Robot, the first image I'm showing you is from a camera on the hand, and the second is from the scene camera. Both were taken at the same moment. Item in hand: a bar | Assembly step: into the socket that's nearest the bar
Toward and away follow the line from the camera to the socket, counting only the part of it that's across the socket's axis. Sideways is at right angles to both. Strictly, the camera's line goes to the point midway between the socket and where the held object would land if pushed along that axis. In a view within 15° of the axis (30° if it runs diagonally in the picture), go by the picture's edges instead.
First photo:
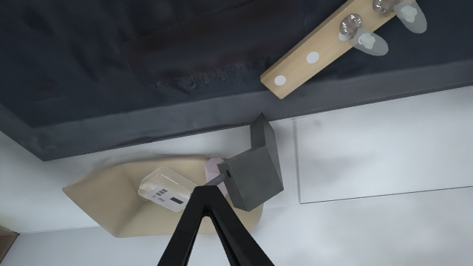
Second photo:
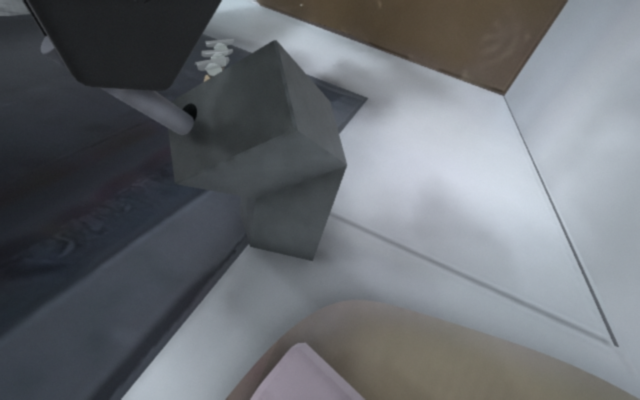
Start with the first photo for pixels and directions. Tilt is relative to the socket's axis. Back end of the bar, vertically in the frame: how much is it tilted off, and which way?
6.4°, down
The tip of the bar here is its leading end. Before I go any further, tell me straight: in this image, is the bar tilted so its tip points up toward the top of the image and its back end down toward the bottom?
Yes
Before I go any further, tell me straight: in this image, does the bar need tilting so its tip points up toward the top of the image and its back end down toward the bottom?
No
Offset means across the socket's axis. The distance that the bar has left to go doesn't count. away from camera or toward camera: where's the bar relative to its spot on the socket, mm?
away from camera, 4.3 mm
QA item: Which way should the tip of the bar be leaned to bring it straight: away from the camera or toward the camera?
The tip should be leaned 6.7° toward the camera.
